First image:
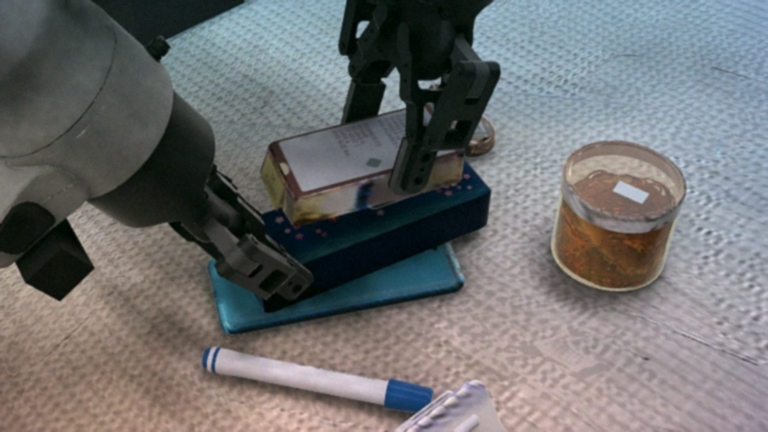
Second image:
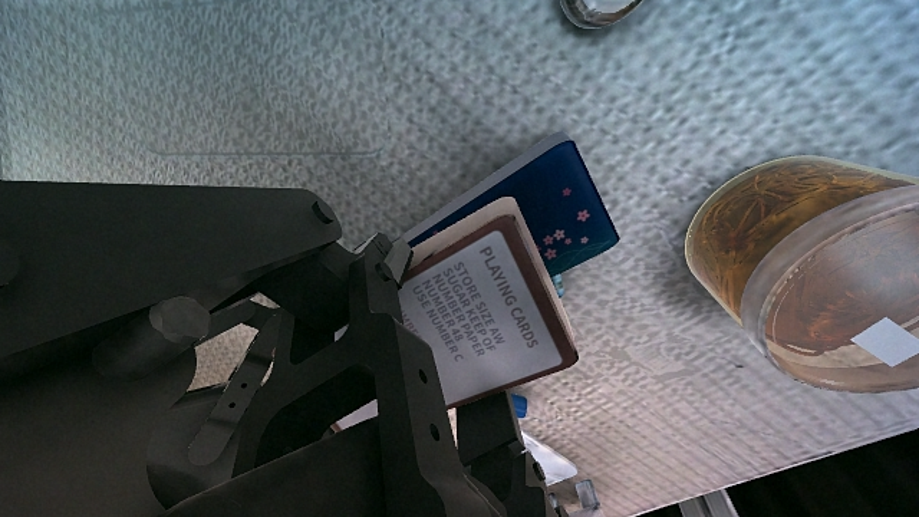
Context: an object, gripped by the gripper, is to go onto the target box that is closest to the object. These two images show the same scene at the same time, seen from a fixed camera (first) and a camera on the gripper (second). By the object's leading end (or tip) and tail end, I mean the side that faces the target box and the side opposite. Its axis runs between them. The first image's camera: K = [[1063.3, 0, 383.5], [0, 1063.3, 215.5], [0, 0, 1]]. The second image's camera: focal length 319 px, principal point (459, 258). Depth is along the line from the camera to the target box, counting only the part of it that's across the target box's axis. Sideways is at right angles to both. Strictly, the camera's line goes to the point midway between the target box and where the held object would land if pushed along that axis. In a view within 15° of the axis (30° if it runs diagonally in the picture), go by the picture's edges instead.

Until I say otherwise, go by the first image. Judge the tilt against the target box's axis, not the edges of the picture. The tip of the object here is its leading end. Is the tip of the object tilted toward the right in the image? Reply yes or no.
no
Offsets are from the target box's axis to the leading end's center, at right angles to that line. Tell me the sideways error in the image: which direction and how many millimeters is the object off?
Left, 1 mm
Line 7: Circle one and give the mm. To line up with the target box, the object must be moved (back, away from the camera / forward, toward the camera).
Back, away from the camera, 2 mm
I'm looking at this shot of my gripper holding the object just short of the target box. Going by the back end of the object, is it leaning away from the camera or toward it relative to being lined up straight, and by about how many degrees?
Away from the camera, 3°
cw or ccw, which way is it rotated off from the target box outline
cw
